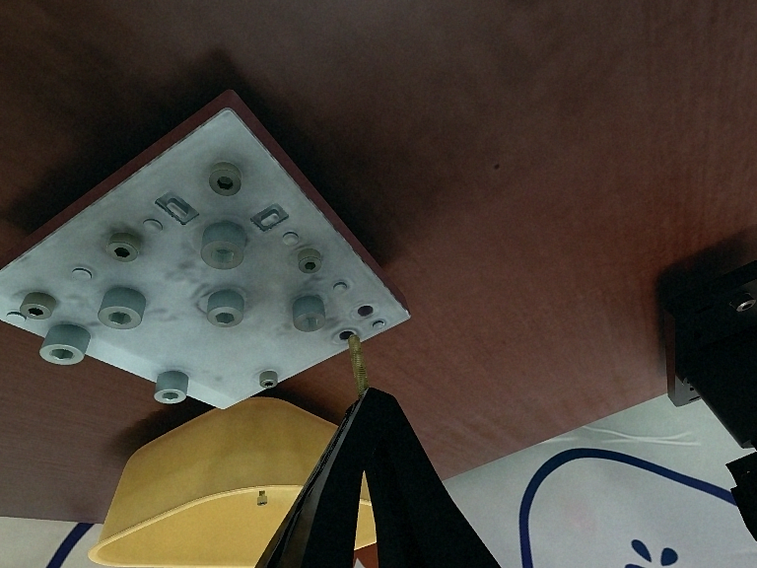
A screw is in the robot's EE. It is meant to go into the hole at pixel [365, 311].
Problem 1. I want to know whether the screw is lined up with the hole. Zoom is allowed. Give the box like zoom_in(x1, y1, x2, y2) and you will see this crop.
zoom_in(280, 280, 420, 420)
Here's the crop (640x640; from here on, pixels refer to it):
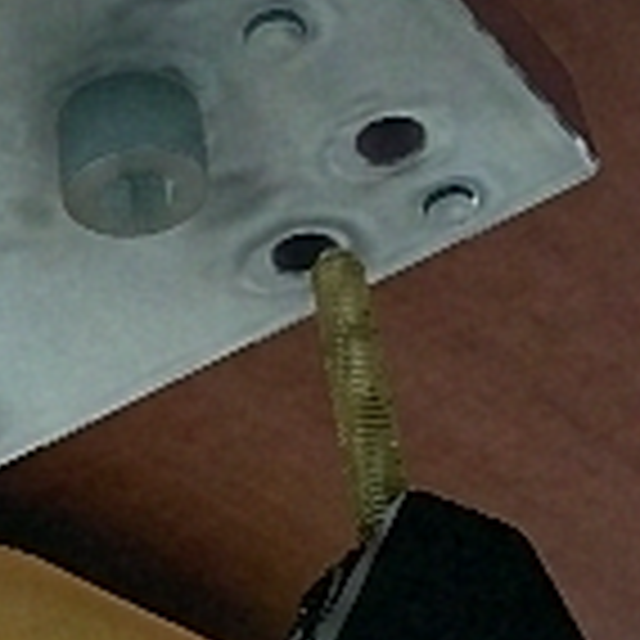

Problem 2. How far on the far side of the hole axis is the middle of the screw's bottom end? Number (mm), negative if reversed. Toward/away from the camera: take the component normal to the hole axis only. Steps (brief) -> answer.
Leading end at (335, 259), hole at (389, 142)
Gap along the axis ≈ 10.1 mm
Pushed straight in, it lands at (318, 172)
Its miss has a component of 14.6 px away from the camera
Scale that way ≈ 6.67 px/mm
Offset = 14.6 / 6.67 = 2.2 mm
Answer: 2.2

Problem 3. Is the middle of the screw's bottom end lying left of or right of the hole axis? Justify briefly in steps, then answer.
Leading end at (335, 259), hole at (389, 142)
Gap along the axis ≈ 10.1 mm
Pushed straight in, it lands at (318, 172)
Its miss has a component of 76.0 px left
Scale that way ≈ 10.84 px/mm
Offset = 76.0 / 10.84 = 7.0 mm
Answer: left

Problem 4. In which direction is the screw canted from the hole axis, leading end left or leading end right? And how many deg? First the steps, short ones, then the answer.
Leading end at (335, 259)
20 mm back along its center line: (373, 457)
If it were straight, that would be at (373, 458)
The difference has a component of 0.3 px right
At about 12.28 px/mm, that's 0.3 / 12.28 = 0.0 mm
Its back end leans asin(0.0 / 20) = 0° that way
Answer: 0°
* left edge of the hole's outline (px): (354, 149)
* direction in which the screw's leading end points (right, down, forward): [-0.20, -0.72, 0.67]
